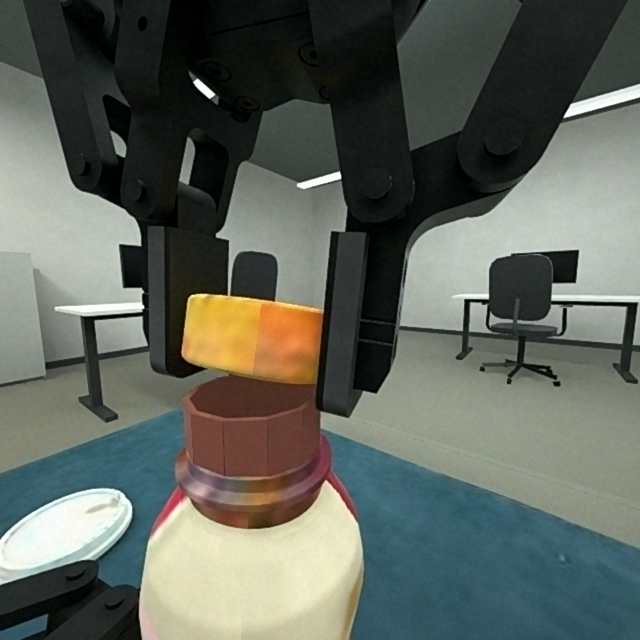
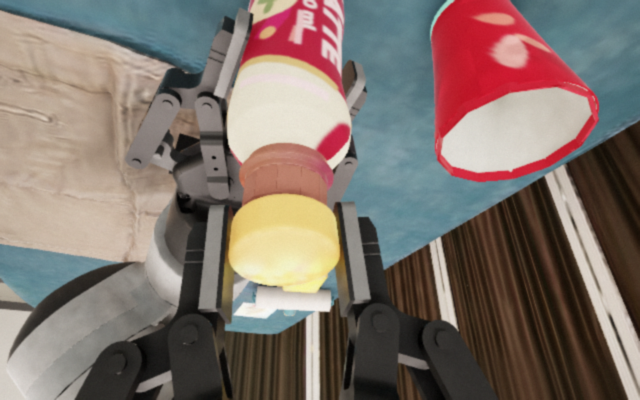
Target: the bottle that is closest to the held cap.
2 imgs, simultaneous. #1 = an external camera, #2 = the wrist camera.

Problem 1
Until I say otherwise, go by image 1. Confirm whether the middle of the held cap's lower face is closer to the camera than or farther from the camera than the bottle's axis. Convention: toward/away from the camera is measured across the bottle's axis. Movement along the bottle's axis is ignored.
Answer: farther
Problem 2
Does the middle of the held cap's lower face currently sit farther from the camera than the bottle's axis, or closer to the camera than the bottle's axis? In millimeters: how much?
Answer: farther, 2.0 mm
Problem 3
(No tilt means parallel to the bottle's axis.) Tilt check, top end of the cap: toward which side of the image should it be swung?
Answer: Left
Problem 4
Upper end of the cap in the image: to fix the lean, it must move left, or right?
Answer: left
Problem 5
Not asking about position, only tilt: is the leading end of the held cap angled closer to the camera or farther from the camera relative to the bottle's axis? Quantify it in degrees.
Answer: closer, 5 degrees
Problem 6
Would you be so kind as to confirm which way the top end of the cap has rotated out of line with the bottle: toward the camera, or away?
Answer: Away
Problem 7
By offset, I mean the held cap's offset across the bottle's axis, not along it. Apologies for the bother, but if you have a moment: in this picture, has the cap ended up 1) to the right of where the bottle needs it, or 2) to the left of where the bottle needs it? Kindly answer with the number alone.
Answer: 1
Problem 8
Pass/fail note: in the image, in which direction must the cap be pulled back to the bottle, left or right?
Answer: Left
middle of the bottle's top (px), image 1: (255,390)
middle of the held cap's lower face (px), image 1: (263,367)
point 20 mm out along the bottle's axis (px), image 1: (252,311)
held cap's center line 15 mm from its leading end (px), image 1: (270,310)
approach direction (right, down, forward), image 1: [0.01, 0.99, 0.12]
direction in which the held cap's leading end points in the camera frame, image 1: [-0.13, 0.99, 0.00]
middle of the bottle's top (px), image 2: (284,215)
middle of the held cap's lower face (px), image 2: (285,223)
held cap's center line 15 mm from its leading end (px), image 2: (286,258)
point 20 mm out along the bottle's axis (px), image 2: (280,263)
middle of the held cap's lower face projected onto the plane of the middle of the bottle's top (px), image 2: (286,211)
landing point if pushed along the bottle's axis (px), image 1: (263,386)
